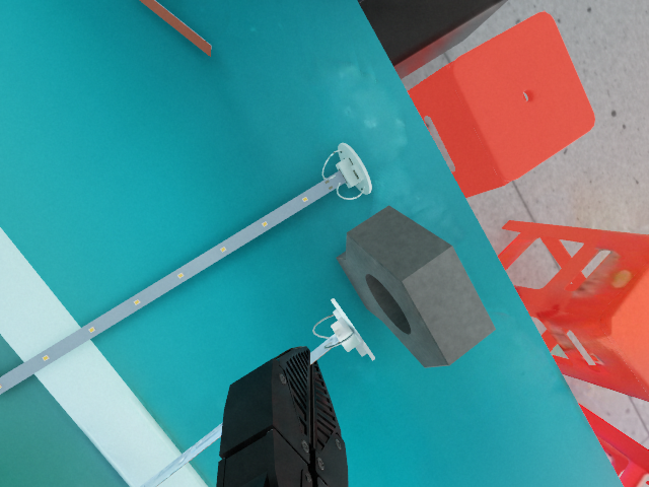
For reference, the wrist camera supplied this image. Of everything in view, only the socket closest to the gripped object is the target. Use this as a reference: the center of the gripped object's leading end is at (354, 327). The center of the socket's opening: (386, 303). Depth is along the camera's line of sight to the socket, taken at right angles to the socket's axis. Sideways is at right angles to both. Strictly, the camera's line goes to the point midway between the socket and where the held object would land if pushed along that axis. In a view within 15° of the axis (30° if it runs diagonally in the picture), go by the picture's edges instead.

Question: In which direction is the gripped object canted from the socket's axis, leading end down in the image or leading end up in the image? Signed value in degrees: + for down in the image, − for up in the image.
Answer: -0.7
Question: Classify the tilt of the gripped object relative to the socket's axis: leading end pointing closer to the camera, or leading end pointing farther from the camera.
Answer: Closer
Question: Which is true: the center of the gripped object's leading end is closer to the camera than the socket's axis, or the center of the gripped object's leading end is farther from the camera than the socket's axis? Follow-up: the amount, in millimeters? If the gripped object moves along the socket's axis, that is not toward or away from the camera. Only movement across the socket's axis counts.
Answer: Unclear from this view: somewhere between 10.0 mm closer and 2.0 mm farther. A closer look or another angle would help.
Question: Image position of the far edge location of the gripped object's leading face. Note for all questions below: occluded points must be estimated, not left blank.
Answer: (353, 327)
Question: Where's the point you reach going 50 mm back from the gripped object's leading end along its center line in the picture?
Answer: (283, 378)
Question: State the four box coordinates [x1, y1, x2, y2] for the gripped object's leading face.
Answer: [333, 297, 375, 358]
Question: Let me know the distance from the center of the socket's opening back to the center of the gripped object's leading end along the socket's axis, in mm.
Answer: 25.1 mm
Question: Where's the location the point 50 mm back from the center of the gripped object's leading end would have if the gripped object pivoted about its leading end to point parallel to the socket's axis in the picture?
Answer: (281, 378)
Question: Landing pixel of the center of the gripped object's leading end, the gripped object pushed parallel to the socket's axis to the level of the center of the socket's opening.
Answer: (387, 303)
